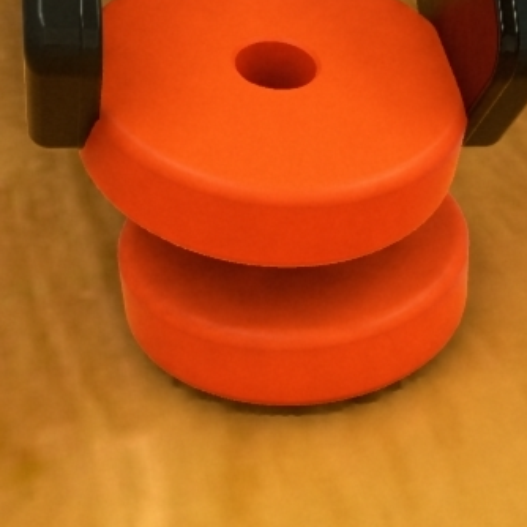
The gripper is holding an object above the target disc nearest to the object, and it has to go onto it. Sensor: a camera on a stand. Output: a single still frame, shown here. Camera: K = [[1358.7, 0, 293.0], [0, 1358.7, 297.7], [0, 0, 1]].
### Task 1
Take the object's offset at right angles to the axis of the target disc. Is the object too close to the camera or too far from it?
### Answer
Too close

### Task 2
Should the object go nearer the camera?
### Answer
No

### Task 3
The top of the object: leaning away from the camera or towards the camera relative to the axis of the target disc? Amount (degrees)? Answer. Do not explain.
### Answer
8° towards

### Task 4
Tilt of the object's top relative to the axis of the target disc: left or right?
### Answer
right

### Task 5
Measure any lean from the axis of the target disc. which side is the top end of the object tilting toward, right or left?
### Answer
right

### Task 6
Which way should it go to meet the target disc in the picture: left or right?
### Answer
Right

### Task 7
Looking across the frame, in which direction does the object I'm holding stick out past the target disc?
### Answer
To the left.
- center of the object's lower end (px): (266, 141)
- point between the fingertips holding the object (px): (288, 121)
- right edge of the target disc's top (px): (468, 216)
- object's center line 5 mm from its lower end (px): (271, 100)
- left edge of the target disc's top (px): (116, 235)
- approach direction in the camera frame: [0.04, 0.79, 0.61]
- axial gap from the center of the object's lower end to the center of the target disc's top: 12.5 mm
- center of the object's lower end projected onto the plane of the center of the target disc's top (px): (272, 243)
